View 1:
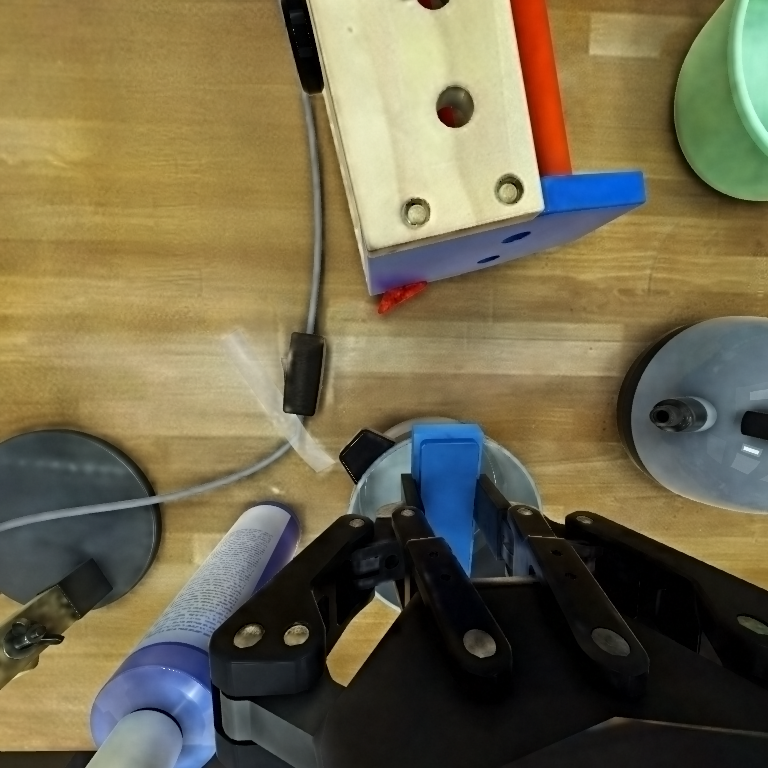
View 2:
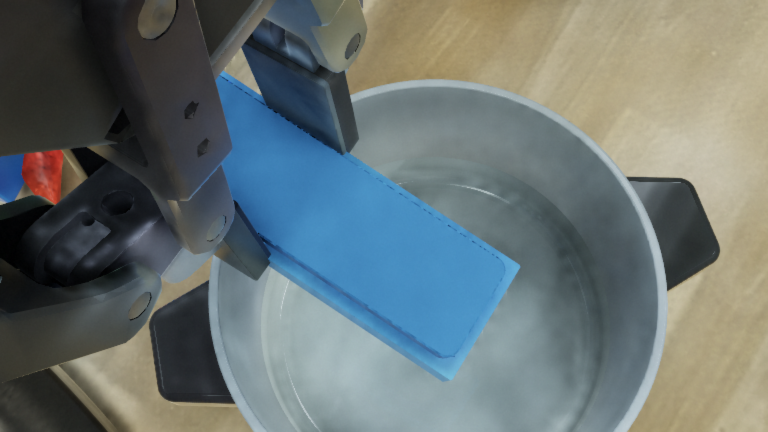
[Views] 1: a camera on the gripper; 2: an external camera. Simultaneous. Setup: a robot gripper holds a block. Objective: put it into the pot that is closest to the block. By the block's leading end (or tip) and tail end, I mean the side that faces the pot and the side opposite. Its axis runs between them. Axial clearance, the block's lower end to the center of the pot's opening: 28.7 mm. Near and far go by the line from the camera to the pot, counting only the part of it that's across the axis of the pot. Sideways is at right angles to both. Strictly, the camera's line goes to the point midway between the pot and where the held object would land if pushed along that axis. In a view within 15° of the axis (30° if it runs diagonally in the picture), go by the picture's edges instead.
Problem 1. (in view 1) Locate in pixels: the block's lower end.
x=440, y=507
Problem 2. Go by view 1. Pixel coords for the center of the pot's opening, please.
x=445, y=529
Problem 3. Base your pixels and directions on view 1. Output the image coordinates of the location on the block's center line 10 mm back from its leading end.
x=444, y=521
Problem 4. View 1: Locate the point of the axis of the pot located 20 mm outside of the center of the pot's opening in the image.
x=452, y=549
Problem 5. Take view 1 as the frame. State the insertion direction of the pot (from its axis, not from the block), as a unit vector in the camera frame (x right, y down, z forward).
[-0.03, -0.11, 0.99]
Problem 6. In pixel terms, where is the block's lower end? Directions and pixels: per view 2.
x=312, y=217
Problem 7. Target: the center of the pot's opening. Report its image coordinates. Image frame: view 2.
x=433, y=279
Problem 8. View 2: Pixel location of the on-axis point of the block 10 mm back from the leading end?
x=313, y=207
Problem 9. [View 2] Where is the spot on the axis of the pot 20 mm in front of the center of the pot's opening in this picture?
x=434, y=257
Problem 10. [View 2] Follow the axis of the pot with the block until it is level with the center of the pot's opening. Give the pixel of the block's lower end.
x=327, y=253
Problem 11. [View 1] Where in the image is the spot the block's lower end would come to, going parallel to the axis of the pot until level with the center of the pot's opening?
x=431, y=484
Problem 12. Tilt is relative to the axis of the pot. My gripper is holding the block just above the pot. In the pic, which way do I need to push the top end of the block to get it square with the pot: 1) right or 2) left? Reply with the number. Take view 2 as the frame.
2
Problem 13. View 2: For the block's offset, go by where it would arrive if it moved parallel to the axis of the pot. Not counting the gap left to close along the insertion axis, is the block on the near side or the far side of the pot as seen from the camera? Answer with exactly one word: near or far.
far
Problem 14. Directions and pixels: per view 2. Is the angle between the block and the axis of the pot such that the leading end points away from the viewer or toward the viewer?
Away
